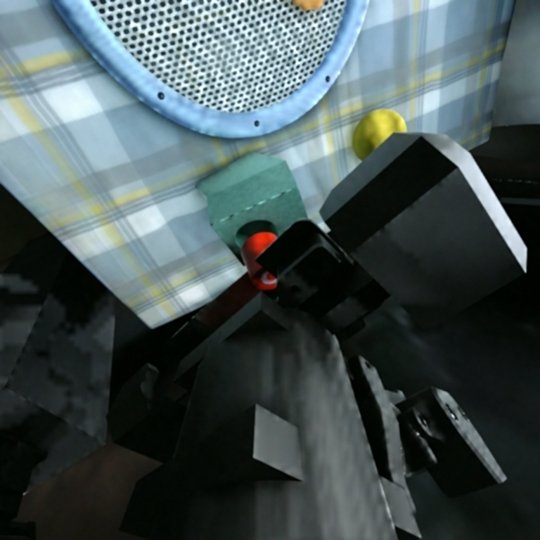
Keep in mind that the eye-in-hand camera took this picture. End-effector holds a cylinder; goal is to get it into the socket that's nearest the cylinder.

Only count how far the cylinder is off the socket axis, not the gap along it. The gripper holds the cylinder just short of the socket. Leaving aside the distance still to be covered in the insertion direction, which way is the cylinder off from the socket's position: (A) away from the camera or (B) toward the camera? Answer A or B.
A

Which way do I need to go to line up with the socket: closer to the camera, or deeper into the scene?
Closer to the camera.

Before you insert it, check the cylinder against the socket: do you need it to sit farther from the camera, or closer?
Closer

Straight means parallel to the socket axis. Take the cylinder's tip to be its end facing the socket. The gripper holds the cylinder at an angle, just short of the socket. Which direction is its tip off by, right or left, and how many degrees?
Left, 8 degrees

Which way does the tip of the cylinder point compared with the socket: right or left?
Left

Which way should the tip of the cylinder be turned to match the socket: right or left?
Right
